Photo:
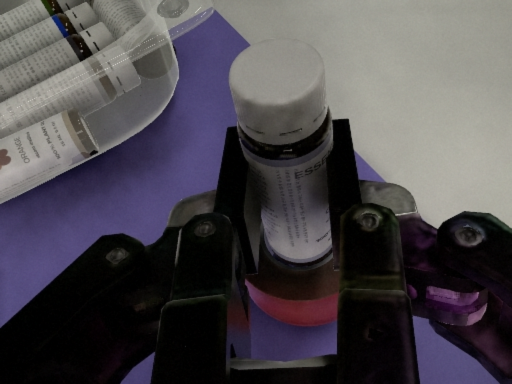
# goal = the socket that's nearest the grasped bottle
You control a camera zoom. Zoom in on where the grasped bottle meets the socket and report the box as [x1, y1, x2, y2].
[150, 0, 450, 300]
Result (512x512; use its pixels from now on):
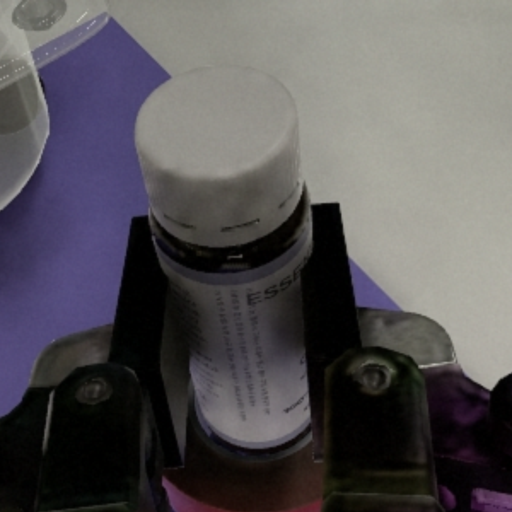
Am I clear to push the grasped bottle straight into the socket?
Not yet. Shift the grasped bottle 2.9 mm to the far side. Then slide it straight in.
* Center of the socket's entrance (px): [259, 394]
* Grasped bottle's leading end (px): [260, 403]
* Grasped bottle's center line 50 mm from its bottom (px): [235, 247]
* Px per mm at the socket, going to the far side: 4.3
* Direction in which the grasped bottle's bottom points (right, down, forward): [0.15, 0.55, 0.82]
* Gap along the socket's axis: 1.5 mm
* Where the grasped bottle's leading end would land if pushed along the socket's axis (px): [260, 407]
